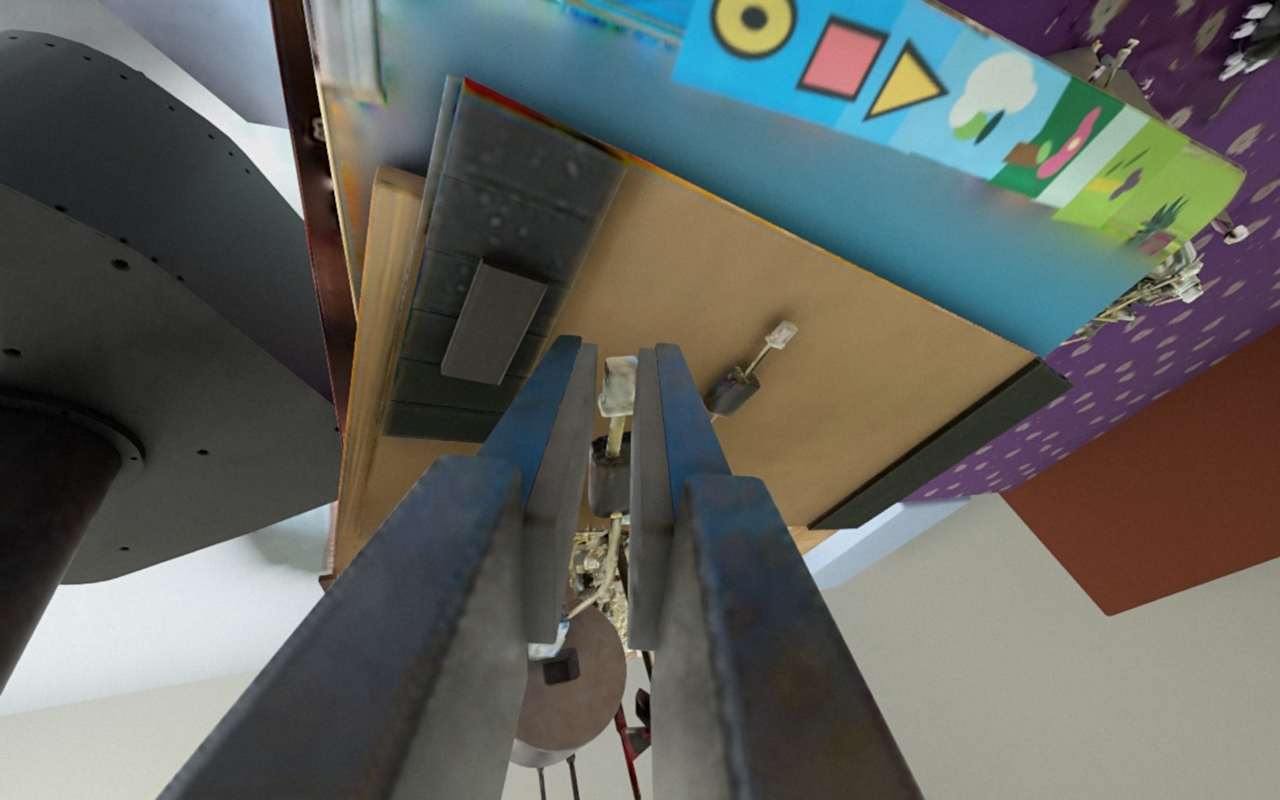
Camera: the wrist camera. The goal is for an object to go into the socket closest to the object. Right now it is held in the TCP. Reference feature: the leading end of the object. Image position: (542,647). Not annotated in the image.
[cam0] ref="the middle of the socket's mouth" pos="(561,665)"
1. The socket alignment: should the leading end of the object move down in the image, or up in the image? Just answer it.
down
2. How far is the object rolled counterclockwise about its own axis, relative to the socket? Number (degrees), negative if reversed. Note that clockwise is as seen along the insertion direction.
1
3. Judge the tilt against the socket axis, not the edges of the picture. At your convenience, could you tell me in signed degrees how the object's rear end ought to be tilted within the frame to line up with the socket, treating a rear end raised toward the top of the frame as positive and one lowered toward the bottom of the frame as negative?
-5°
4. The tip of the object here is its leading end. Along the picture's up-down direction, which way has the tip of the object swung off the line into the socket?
Downward
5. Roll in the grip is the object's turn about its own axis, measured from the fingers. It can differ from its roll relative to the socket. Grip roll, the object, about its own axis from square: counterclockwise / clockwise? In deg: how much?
counterclockwise, 18°
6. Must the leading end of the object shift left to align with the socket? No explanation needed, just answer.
no
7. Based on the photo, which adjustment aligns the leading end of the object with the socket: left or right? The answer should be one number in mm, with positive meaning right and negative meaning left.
8.2
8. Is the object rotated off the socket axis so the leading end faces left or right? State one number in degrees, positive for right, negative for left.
3
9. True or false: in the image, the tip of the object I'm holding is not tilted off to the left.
True
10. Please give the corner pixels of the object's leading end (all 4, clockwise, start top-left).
(526,638), (555,632), (558,656), (529,662)
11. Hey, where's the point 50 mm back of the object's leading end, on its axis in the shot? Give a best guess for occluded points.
(563,584)
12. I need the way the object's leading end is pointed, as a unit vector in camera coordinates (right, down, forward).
[-0.27, 0.74, 0.61]
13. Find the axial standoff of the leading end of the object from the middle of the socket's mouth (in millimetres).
0.6 mm
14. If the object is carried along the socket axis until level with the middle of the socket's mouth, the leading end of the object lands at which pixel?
(542,647)
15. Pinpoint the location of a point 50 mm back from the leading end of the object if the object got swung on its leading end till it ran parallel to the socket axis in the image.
(569,598)
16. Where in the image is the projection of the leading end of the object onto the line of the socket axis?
(561,665)
